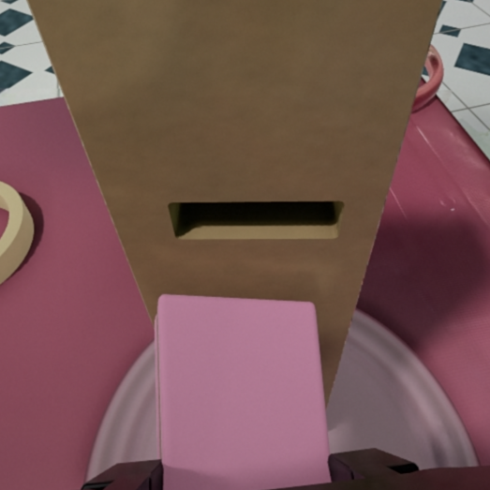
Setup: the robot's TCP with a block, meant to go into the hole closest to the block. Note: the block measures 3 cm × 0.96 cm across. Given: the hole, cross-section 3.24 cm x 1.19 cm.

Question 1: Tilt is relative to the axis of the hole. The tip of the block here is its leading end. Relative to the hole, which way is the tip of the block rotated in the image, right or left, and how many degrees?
Left, 4 degrees

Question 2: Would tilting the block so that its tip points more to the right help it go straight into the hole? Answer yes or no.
yes

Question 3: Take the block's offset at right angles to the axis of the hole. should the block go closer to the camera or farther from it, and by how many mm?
closer to the camera, 14 mm

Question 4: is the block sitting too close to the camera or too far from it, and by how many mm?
too far from the camera, 14 mm

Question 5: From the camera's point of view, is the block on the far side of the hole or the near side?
The far side

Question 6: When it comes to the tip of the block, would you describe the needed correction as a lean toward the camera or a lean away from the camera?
Toward

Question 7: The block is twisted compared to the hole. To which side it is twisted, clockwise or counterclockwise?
Clockwise

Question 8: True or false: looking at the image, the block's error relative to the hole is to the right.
False
